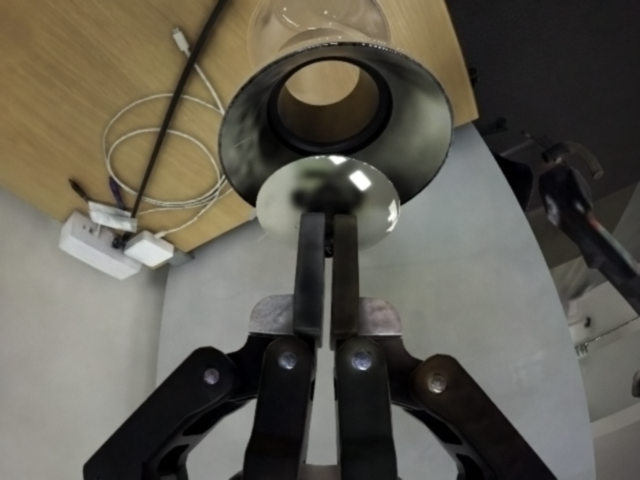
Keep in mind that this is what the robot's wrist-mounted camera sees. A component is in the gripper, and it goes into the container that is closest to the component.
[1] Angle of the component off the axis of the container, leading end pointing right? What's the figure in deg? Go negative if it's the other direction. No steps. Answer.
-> 5

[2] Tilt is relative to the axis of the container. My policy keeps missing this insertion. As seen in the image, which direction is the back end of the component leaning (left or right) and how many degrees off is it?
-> Left, 5 degrees

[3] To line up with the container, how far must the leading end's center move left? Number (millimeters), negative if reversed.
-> -7

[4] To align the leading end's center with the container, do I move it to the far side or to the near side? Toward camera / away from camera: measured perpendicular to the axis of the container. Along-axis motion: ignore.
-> near side

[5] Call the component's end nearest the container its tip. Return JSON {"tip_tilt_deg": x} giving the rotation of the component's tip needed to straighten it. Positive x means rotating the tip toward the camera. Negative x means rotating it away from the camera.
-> {"tip_tilt_deg": 7}
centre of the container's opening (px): (341, 155)
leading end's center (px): (328, 201)
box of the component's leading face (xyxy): [268, 151, 387, 238]
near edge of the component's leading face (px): (319, 151)
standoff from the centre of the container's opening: 6 mm
